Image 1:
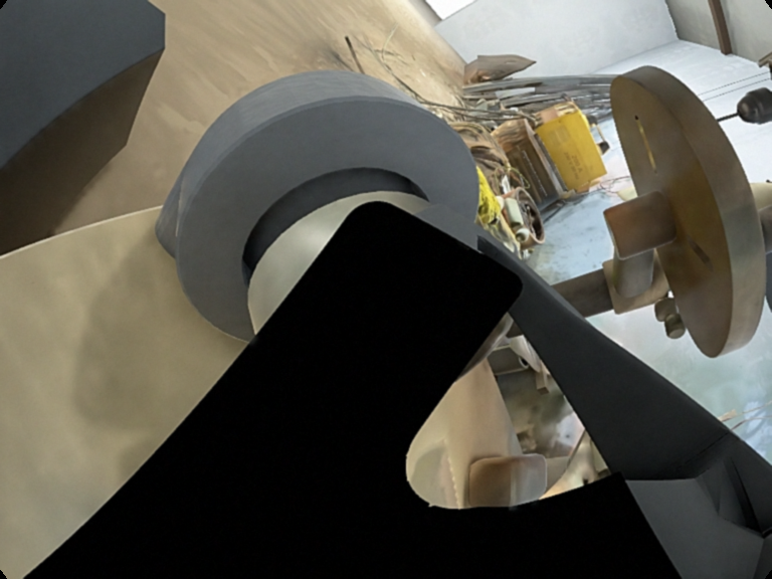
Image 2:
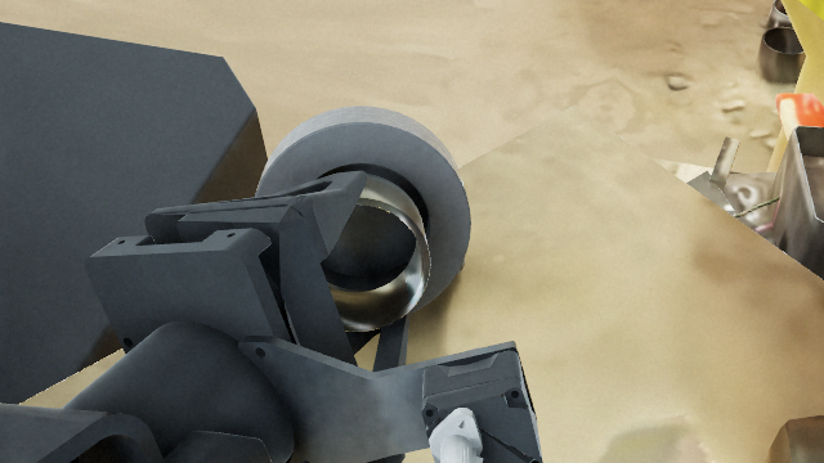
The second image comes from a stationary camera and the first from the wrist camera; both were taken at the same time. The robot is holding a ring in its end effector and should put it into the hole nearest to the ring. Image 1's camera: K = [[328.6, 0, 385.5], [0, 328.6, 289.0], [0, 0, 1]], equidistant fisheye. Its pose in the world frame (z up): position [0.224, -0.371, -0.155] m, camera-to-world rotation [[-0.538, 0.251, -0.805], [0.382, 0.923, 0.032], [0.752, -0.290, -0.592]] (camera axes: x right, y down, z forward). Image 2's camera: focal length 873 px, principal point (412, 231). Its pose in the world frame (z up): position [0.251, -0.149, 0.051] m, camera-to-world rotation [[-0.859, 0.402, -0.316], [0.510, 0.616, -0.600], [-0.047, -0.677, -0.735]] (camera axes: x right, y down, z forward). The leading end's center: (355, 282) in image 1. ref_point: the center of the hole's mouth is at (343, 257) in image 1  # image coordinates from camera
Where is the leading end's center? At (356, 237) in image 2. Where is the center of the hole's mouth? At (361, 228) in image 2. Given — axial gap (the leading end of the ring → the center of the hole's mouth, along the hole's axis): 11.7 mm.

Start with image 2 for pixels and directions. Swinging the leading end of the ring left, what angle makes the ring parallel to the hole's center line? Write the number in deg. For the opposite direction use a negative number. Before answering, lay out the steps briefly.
Leading end at (356, 237)
20 mm back along its center line: (356, 256)
If it were straight, that would be at (355, 258)
The difference has a component of 1.2 px right
At about 2.6 px/mm, that's 1.2 / 2.6 = 0.5 mm
Its rear end leans asin(0.5 / 20) = 1° that way, so its leading end points left
Answer: -1

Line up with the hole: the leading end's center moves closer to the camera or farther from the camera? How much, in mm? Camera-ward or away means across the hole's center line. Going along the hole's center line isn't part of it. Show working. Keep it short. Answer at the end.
Image 2: leading end at (356, 237), hole at (361, 228)
Image 1: leading end at (355, 282), hole at (343, 257)
Let g be the gap along the axis, d the offset away from image 2's camera, and s the offset to the right in image 2
s ≈ -2.3 mm
In image 2 it looks 3.5 mm out along the axis: 0.39 g + 0.92 d + 0.01 s = 3.5
In image 1 it looks 7.1 mm out along the axis: 0.75 g + 0.3 d + 0.59 s = 7.1
Solving: g = 11.7 mm, d = -1.1 mm
Answer: Farther, 1.1 mm

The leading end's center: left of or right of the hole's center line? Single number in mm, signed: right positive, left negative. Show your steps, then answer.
Leading end at (356, 237), hole at (361, 228)
Gap along the axis ≈ 11.7 mm
Pushed straight in, it lands at (356, 226)
Its miss has a component of 5.4 px left
Scale that way ≈ 2.39 px/mm
Offset = 5.4 / 2.39 = 2.3 mm
Answer: -2.3

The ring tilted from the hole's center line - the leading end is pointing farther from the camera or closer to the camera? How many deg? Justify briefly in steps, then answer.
Leading end at (356, 237)
20 mm back along its center line: (356, 256)
If it were straight, that would be at (355, 258)
The difference has a component of 1.0 px closer to the camera
At about 2.36 px/mm, that's 1.0 / 2.36 = 0.4 mm
Its rear end leans asin(0.4 / 20) = 1° that way, so its leading end points farther from the camera
Answer: Farther, 1°
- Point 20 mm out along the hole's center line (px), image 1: (370, 311)
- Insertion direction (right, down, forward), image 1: [-0.40, -0.74, 0.54]
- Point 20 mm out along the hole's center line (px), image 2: (361, 248)
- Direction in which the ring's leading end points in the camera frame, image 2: [-0.07, -0.37, 0.93]
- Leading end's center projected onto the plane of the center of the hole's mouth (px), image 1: (341, 252)

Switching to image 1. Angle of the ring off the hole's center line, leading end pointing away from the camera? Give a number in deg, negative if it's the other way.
-1
